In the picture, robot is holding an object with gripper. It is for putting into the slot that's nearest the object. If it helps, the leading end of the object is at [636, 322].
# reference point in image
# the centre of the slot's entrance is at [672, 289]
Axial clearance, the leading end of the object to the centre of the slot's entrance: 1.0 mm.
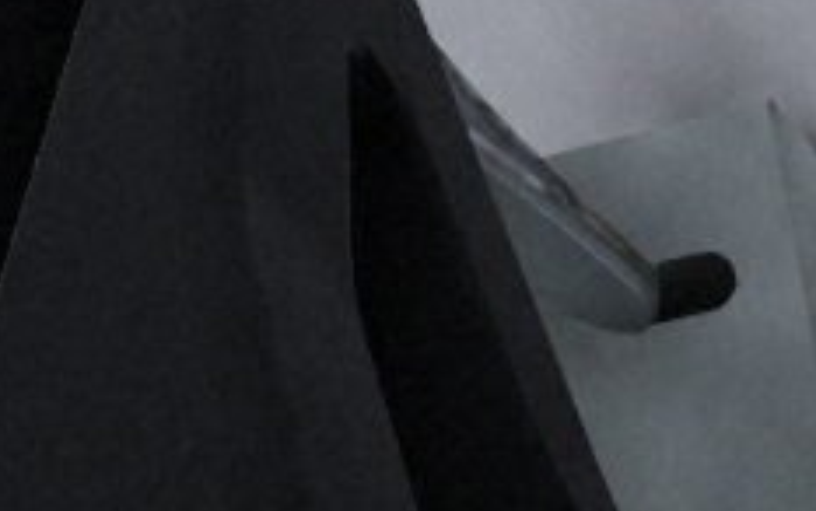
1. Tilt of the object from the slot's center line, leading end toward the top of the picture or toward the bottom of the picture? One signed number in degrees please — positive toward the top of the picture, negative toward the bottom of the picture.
-7

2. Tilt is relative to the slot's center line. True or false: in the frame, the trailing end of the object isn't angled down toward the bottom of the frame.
True

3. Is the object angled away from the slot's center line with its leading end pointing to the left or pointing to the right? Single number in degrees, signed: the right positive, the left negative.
4

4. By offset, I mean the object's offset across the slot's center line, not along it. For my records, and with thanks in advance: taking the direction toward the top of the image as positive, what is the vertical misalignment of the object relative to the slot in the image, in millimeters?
-2.1 mm

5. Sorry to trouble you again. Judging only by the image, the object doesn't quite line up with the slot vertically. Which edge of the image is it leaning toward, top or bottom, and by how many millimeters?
Bottom, 2.1 mm
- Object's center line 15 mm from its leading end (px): [539, 232]
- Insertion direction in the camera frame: [0.42, 0.41, 0.81]
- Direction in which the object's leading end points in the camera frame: [0.48, 0.50, 0.73]
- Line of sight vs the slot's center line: 23°
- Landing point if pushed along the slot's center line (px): [641, 326]
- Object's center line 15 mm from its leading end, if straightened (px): [555, 257]
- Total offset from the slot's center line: 3.1 mm
